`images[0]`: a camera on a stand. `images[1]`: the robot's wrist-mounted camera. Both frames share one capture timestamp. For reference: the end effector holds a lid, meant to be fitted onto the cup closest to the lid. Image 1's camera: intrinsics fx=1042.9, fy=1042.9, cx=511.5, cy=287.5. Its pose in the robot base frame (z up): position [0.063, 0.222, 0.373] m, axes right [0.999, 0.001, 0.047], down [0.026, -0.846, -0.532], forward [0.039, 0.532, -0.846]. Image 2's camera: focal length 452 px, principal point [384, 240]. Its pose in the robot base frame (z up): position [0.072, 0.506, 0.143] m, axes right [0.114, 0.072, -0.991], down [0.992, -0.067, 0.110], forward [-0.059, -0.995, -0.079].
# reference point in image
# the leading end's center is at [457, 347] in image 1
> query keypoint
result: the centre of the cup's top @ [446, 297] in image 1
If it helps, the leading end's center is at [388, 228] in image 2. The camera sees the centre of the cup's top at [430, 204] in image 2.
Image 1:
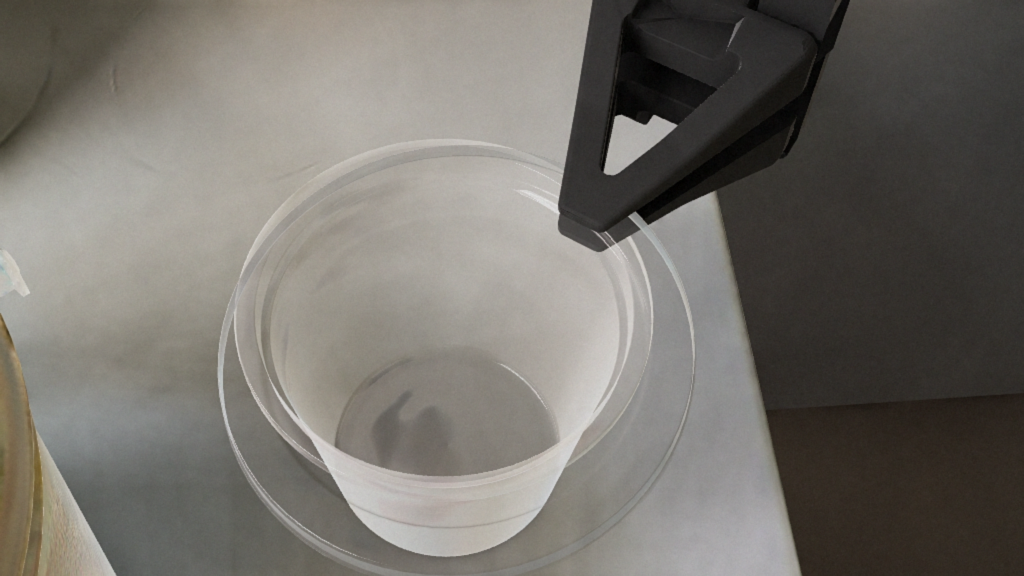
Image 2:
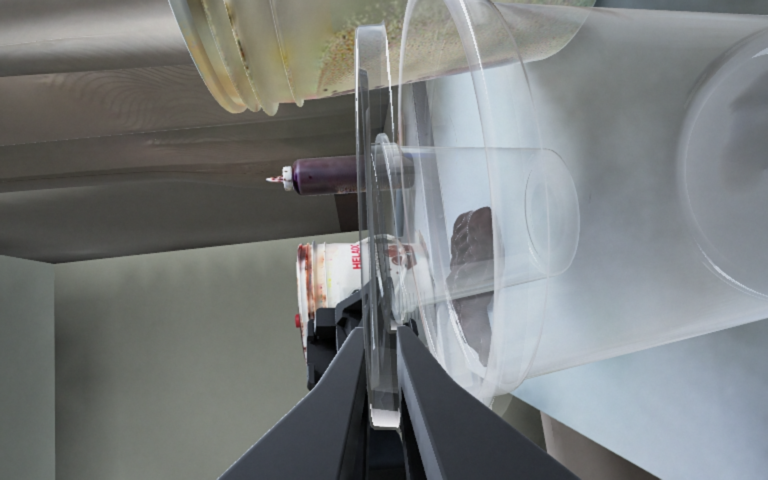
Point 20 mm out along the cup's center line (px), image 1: [445, 258]
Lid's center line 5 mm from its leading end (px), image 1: [456, 339]
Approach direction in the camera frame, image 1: [-0.05, 0.53, 0.85]
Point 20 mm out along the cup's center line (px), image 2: [361, 211]
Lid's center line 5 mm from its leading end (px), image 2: [373, 229]
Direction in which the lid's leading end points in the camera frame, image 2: [1.00, -0.04, 0.02]
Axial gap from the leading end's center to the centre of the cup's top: 0.011 m
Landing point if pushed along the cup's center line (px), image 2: [420, 225]
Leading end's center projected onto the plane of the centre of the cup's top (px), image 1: [457, 366]

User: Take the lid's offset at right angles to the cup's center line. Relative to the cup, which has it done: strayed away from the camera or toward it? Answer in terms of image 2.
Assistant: away

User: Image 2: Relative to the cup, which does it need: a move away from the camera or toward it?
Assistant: toward

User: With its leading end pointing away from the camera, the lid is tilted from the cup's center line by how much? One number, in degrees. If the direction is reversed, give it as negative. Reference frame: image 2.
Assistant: -3.6

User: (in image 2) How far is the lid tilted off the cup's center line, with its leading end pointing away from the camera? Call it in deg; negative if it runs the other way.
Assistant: -3.6

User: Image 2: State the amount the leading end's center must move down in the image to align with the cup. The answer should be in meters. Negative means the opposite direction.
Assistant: -0.006

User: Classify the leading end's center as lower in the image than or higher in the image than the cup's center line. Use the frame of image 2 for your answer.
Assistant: Lower
